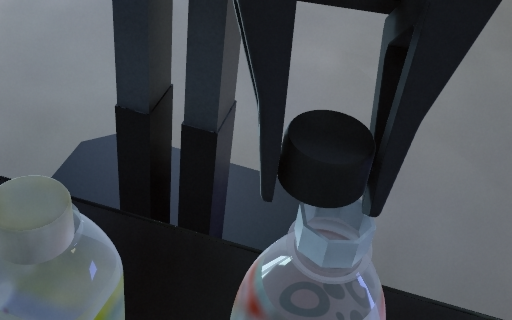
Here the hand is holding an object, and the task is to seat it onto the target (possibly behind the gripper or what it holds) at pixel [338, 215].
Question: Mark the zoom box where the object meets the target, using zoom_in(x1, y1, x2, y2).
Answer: zoom_in(210, 90, 410, 290)
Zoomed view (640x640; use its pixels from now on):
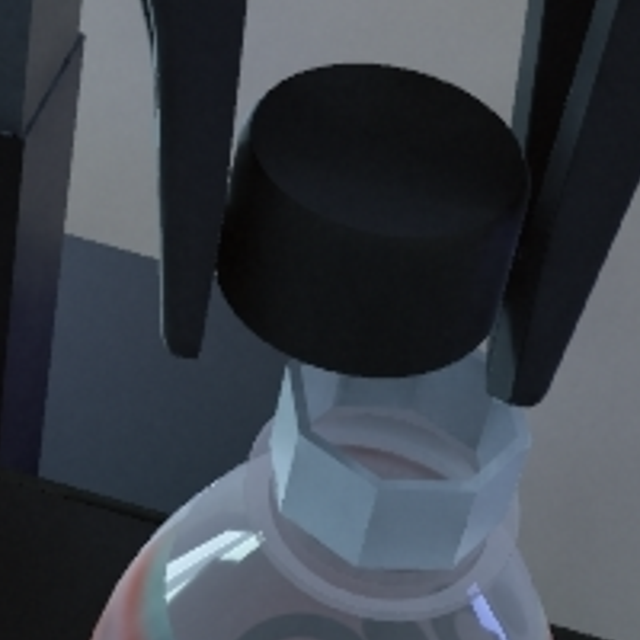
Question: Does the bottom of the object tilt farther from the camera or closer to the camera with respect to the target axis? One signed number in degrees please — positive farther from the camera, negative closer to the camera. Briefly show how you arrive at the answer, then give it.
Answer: If it were straight, the object would be seen about 49° from end-on
It's seen about 53° from end-on
Its tail end leans 53 - 49 = 4° farther from the camera, so its bottom points closer to the camera
=> -4
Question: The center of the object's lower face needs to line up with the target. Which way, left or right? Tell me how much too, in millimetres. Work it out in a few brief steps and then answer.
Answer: Bottom at (357, 273), target at (409, 400)
Gap along the axis ≈ 15.6 mm
Pushed straight on, it lands at (332, 378)
Its miss has a component of 80.9 px left
Scale that way ≈ 9.26 px/mm
Offset = 80.9 / 9.26 = 8.7 mm
=> Right, 8.7 mm
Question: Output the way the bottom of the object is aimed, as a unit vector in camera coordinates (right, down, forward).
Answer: [-0.12, 0.79, 0.60]
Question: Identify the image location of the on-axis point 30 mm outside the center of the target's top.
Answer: (468, 189)
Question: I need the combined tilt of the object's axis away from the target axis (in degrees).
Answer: 4 deg
